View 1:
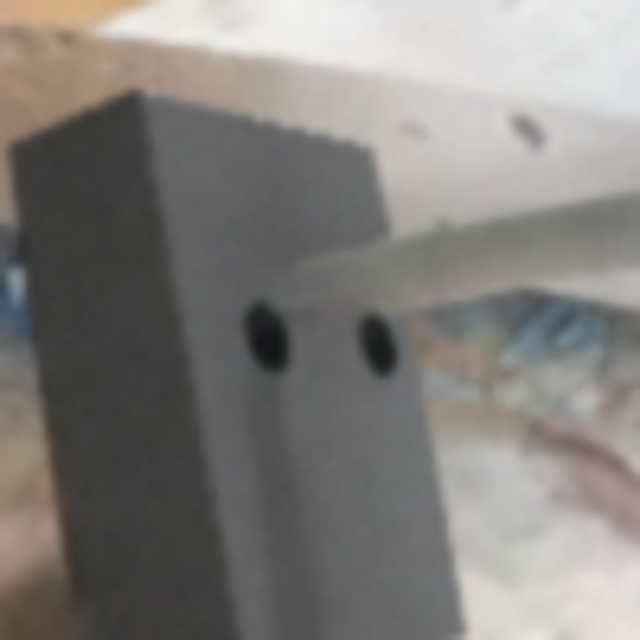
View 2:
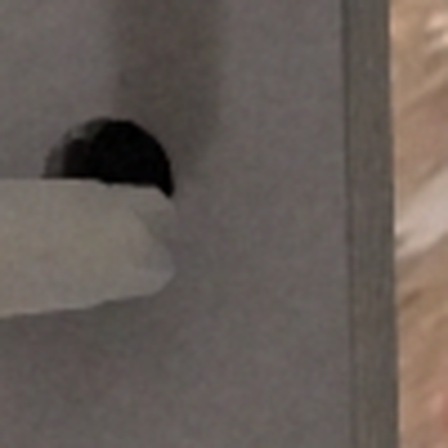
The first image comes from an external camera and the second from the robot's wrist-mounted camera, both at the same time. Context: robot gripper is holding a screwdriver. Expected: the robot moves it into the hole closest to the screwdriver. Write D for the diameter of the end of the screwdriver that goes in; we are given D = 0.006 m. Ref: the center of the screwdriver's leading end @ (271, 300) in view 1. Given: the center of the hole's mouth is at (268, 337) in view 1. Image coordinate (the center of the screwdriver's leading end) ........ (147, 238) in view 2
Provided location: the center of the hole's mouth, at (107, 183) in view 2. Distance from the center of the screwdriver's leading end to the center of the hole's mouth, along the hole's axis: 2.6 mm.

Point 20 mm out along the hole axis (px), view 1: (465, 278)
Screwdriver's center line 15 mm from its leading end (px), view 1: (430, 268)
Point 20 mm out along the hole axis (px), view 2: (17, 216)
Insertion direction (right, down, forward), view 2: [0.37, -0.08, 0.93]
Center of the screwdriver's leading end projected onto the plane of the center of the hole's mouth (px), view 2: (157, 234)
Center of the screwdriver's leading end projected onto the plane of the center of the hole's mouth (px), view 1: (246, 308)
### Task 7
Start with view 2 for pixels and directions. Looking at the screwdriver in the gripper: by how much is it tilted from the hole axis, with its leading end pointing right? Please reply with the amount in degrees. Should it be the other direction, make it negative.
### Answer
6
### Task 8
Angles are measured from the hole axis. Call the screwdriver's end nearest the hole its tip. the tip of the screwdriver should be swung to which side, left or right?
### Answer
left
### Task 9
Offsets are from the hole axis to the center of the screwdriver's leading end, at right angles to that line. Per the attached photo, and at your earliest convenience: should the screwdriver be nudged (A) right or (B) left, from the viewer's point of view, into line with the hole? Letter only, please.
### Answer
B
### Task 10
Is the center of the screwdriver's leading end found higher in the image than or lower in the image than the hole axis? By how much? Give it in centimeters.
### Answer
Lower, 0.24 cm
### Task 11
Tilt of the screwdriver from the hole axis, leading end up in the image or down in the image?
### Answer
Down
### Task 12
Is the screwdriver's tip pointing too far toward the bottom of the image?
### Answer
Yes
